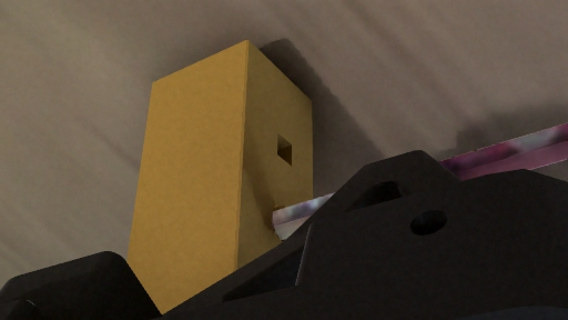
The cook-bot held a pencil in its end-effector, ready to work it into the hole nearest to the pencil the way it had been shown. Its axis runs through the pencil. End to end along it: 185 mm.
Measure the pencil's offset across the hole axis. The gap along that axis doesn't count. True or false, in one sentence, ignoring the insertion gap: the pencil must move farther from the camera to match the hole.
True, it must move farther from the camera.
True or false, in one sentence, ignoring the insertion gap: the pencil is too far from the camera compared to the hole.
False, it is not too far from the camera.
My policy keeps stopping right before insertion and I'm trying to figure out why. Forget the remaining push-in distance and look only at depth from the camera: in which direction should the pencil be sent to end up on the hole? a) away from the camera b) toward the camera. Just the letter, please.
a
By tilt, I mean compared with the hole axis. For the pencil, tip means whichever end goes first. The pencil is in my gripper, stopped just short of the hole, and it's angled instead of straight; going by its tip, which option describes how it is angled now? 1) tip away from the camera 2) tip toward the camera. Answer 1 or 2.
2
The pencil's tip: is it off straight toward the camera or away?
Toward, by 9°.
